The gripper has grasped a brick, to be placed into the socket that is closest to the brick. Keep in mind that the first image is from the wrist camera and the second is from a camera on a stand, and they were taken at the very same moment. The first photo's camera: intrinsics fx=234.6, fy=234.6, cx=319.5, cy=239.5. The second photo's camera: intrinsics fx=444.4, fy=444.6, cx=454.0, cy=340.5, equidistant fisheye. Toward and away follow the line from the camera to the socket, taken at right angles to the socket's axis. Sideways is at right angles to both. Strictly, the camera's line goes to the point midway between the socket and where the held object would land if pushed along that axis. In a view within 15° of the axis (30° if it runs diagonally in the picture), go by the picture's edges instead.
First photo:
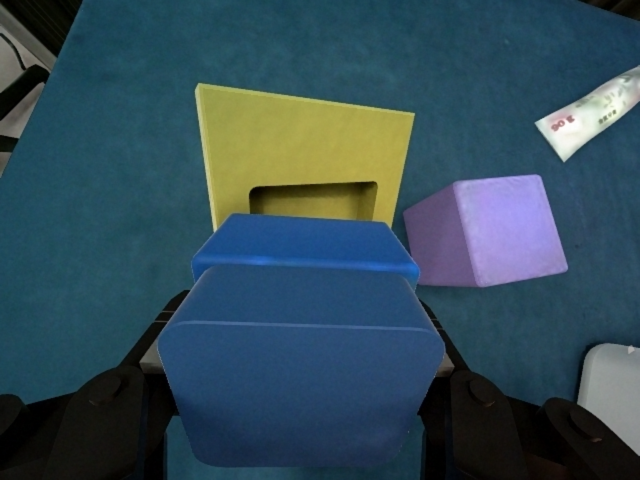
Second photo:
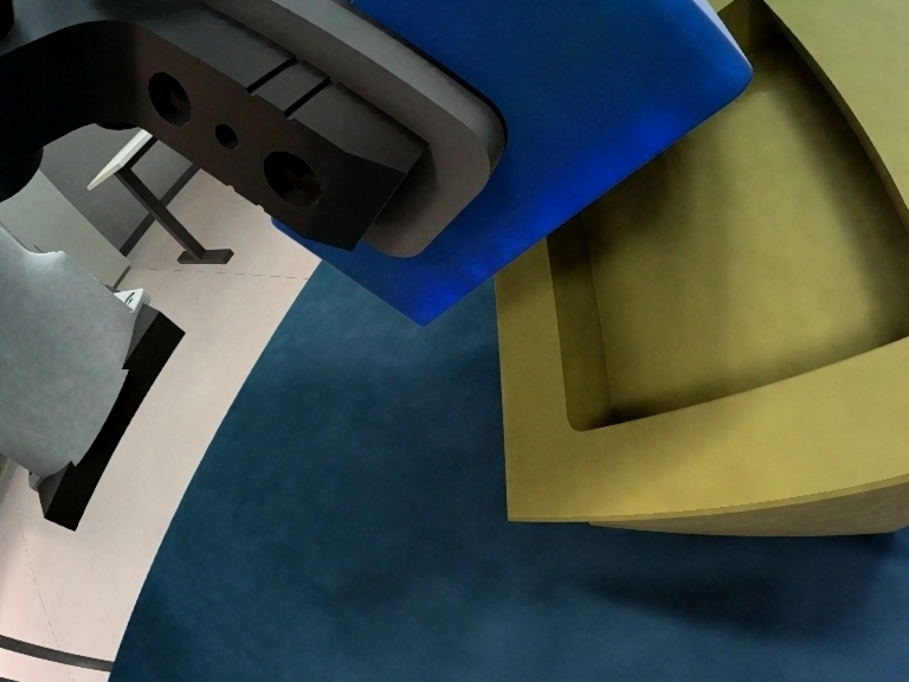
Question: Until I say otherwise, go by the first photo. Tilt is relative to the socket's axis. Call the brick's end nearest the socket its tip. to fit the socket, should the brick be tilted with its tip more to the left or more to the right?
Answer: left

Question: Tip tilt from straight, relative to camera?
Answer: 15° away from the camera.

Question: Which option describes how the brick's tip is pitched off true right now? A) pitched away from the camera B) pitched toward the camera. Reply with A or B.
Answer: A

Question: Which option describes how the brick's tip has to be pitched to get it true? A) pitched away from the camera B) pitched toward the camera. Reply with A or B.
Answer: B

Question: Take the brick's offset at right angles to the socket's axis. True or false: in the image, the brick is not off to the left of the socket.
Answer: False

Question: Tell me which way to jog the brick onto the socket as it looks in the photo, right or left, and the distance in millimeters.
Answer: Right, 15 millimeters

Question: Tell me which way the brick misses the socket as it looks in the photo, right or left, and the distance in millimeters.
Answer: Left, 15 millimeters
